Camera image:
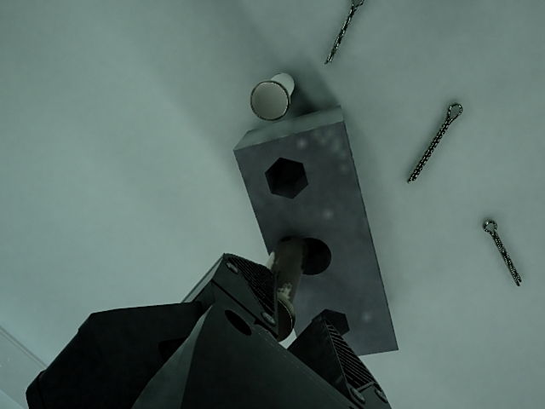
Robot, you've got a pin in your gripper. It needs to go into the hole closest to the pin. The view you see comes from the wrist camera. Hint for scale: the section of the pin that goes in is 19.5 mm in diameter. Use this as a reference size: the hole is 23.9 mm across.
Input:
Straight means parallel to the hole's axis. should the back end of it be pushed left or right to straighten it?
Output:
right
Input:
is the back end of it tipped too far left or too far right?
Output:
left
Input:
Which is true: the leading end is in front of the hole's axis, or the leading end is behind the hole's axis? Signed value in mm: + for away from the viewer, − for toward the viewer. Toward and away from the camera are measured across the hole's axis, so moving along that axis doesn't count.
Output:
-3
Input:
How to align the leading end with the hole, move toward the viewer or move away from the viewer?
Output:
away
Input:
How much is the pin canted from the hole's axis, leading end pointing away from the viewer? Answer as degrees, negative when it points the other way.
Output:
+1
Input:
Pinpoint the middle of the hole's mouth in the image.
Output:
(310, 256)
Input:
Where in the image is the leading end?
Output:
(291, 251)
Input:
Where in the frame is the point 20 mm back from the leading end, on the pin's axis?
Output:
(284, 268)
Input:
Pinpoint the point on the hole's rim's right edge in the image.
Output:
(331, 259)
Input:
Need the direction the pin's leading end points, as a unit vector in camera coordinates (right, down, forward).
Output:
[0.23, -0.34, 0.91]
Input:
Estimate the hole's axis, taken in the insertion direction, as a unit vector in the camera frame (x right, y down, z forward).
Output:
[0.12, -0.38, 0.92]
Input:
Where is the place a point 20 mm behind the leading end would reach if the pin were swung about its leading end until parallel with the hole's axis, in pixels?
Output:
(288, 269)
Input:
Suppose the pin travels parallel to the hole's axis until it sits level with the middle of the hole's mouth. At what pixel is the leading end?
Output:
(291, 249)
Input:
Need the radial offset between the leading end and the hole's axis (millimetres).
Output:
11
